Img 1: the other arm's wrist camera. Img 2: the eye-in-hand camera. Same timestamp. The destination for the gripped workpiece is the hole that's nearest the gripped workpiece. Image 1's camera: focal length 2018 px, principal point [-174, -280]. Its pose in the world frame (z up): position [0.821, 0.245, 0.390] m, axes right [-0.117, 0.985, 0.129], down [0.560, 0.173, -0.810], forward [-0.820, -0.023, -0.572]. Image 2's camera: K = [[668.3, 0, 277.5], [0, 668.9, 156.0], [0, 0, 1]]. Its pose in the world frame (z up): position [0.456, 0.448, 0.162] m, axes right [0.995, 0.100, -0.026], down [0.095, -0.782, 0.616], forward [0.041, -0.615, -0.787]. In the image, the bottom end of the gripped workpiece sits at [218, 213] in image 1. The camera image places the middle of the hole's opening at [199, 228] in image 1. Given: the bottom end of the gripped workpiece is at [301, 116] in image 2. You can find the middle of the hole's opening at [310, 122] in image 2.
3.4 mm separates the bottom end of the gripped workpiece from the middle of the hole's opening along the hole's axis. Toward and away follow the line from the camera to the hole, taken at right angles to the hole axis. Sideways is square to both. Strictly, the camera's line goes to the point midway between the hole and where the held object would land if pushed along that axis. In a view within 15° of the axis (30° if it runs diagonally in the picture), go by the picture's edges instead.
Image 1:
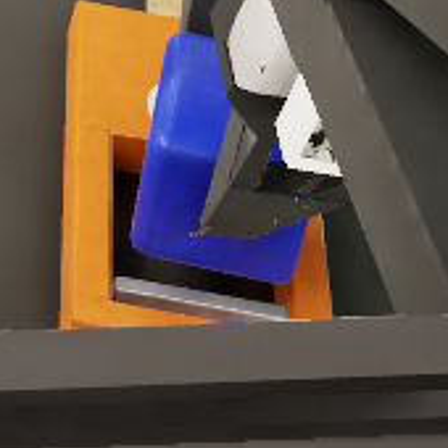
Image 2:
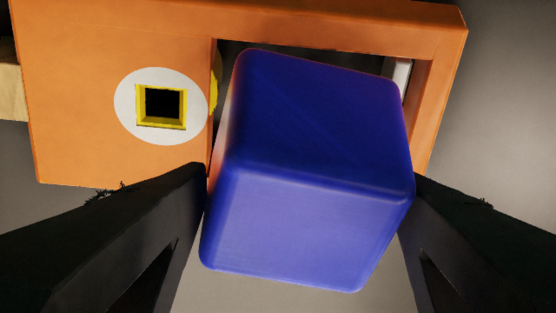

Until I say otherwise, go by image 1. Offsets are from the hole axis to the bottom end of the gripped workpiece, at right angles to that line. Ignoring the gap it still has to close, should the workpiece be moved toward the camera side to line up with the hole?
Yes
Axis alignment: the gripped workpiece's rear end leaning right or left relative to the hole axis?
left
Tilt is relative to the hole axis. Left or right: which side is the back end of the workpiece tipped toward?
Left
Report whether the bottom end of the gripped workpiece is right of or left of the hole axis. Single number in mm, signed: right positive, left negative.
2.9
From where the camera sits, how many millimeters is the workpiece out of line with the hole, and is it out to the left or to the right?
2.9 mm, to the right
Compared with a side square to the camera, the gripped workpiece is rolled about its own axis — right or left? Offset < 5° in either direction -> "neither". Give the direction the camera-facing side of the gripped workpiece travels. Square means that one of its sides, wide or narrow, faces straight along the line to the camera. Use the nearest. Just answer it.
neither
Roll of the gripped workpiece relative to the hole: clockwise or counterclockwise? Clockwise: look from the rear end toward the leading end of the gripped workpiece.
clockwise
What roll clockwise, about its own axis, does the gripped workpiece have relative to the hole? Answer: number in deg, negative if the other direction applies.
8
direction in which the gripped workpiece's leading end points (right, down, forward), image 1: [-0.03, 0.82, 0.57]
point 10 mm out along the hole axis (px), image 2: [310, 144]
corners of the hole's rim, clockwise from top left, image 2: [210, 37], [431, 60], [394, 194], [204, 176]
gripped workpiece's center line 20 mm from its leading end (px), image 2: [301, 170]
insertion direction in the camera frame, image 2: [0.03, -0.62, 0.79]
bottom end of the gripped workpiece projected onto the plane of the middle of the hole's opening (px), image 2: [301, 109]
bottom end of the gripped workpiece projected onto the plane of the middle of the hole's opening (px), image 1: [214, 222]
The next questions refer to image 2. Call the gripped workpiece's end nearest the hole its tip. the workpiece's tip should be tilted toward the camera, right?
no
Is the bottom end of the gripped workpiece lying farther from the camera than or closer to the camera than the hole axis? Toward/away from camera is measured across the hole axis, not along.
closer
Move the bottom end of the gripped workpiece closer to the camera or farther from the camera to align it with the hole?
farther
